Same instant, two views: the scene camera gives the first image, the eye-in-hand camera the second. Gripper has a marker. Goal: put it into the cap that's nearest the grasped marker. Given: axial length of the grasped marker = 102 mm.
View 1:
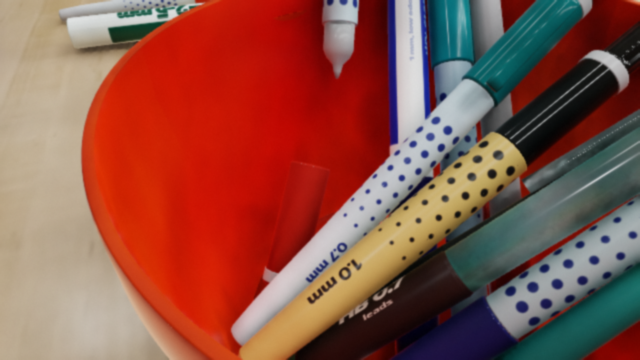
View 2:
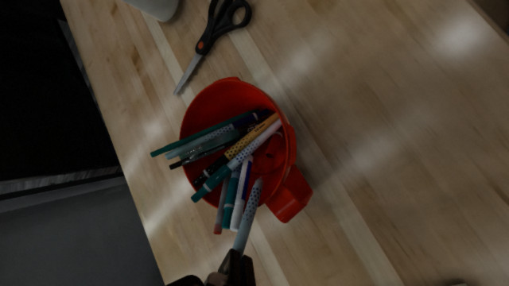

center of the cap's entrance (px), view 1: [310, 165]
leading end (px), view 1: [336, 78]
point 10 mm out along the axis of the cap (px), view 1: [318, 130]
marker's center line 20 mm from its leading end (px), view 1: [340, 6]
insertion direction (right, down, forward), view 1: [-0.23, 0.97, -0.03]
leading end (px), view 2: [261, 176]
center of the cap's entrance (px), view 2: [269, 155]
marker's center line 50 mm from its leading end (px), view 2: [247, 219]
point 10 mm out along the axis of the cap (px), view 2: [266, 163]
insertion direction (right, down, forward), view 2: [0.36, -0.74, 0.56]
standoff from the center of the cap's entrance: 26 mm
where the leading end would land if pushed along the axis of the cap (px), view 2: [269, 157]
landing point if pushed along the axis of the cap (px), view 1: [316, 167]
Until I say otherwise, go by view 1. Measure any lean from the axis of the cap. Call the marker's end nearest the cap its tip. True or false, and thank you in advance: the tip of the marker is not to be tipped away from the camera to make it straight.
True
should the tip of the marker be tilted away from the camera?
no
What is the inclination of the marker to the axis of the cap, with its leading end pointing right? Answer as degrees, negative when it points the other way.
10
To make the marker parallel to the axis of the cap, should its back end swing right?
yes
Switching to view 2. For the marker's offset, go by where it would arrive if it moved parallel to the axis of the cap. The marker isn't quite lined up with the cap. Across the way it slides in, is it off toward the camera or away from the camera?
away
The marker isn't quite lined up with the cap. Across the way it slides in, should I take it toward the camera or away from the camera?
toward
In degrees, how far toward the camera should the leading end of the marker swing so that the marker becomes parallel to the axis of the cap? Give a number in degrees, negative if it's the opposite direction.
12
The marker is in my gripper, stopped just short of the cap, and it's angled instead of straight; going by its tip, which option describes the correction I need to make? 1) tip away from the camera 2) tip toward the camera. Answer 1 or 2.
2
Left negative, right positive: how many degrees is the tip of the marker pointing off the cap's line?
-4°
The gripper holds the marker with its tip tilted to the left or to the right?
The tip is tilted to the left.
